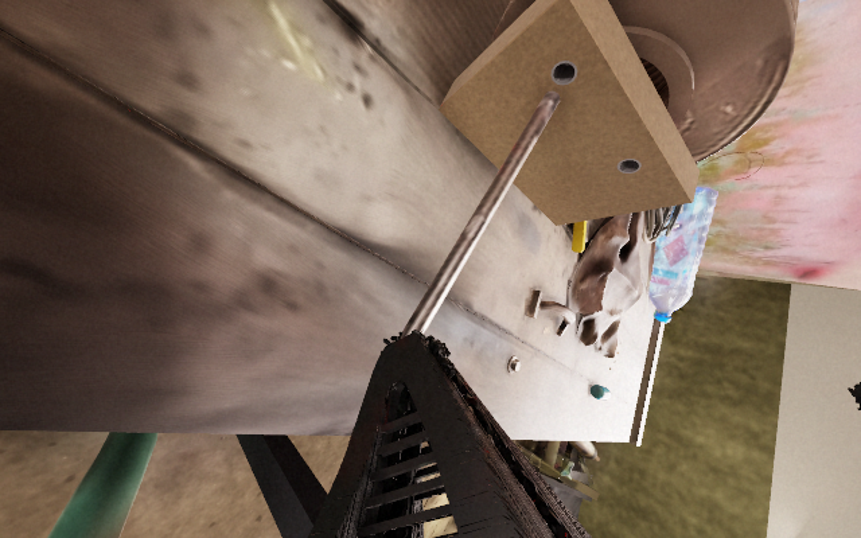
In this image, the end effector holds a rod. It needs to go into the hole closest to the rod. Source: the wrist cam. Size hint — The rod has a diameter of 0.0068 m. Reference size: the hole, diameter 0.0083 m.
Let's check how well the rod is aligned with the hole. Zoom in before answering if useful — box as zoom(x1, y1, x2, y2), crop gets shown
zoom(490, 30, 630, 170)
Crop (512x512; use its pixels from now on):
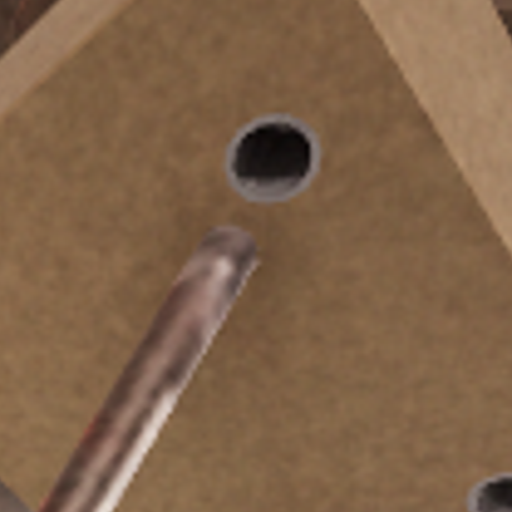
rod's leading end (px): (227, 252)
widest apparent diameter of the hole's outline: 82 px
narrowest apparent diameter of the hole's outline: 70 px
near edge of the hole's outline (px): (286, 123)
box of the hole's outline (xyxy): [232, 123, 311, 195]
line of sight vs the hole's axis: 36°
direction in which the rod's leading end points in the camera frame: [0.51, -0.84, 0.20]
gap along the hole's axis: 10.3 mm
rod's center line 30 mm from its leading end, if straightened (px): (142, 459)
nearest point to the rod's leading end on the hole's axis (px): (244, 226)
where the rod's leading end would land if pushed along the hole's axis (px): (254, 188)
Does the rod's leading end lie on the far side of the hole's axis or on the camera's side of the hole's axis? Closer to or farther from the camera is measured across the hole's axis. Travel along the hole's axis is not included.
far side
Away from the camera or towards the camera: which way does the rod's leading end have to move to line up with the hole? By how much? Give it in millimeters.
towards, 3.5 mm
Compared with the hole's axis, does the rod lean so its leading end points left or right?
right
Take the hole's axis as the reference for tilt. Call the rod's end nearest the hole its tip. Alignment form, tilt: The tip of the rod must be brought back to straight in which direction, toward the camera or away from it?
The tip must be brought back 3° away from the camera.
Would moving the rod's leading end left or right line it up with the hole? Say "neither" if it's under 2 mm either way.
neither
